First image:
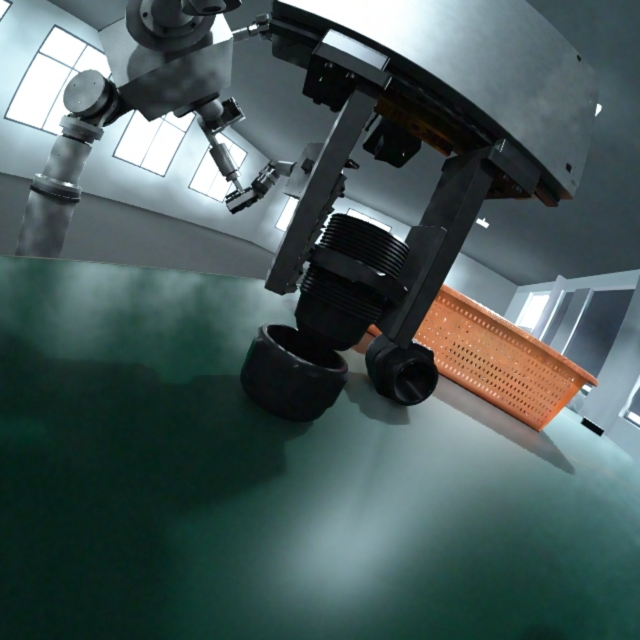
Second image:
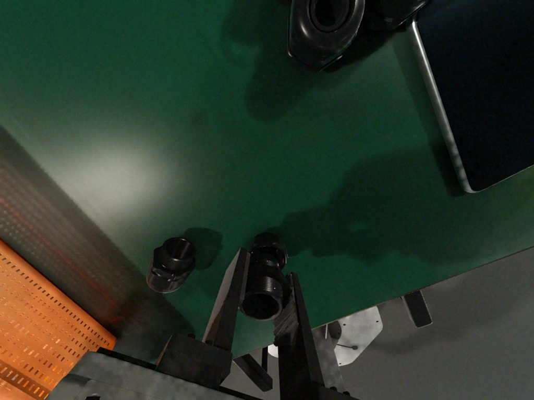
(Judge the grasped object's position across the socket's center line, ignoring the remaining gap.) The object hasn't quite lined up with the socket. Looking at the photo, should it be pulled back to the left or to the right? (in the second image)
It should be pulled back to the right.
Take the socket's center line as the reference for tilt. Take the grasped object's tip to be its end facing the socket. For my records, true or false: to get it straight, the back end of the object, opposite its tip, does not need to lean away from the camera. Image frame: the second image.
True
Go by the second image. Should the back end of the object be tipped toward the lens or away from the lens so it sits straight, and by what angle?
Toward the lens, 4°
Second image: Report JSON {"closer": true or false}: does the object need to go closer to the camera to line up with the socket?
{"closer": false}
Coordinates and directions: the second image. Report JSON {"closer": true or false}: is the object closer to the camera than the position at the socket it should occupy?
{"closer": true}
